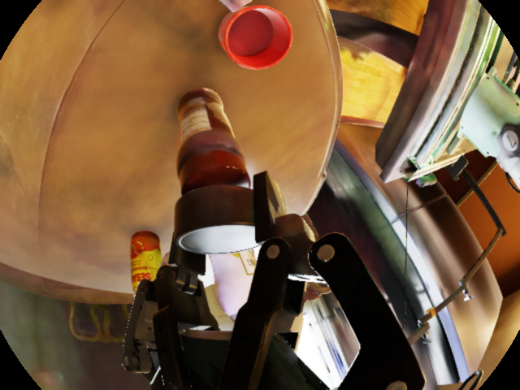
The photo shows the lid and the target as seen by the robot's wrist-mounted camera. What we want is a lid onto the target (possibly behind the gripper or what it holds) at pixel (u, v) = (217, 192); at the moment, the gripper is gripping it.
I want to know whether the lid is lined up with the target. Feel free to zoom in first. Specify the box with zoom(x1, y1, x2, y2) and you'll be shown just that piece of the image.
zoom(150, 100, 300, 250)
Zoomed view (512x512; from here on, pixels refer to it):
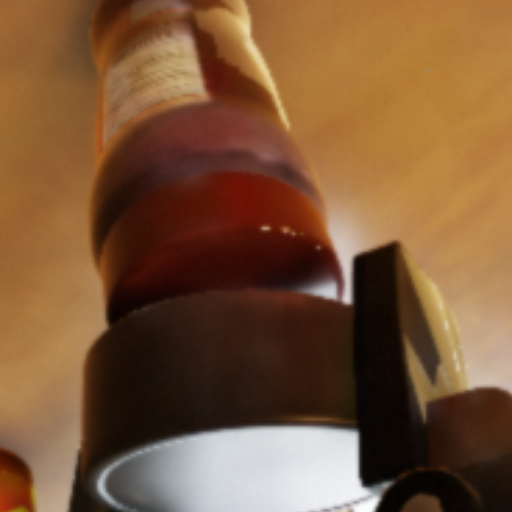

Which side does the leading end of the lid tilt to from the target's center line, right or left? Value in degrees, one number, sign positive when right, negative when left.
9.3

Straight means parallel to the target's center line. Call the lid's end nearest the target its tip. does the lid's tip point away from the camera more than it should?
no

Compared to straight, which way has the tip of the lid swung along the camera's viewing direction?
Toward the camera
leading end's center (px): (244, 372)
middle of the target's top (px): (230, 315)
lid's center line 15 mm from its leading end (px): (251, 462)
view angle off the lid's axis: 63.8°
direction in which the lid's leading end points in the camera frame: [-0.15, -0.86, 0.48]
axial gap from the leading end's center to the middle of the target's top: 12 mm
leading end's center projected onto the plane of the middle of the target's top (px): (229, 313)
